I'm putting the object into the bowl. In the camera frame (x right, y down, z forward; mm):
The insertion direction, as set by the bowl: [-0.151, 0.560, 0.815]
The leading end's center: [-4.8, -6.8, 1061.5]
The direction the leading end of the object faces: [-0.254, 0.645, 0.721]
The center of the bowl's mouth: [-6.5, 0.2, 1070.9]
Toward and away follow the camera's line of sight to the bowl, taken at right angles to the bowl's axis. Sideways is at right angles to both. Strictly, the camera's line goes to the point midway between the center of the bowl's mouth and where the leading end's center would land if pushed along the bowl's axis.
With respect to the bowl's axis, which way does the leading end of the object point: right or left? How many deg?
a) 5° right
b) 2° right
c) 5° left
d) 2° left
c

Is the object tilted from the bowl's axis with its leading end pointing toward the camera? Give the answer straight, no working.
Yes

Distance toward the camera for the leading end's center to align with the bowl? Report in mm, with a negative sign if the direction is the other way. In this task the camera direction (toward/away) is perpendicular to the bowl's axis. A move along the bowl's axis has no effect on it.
0.4
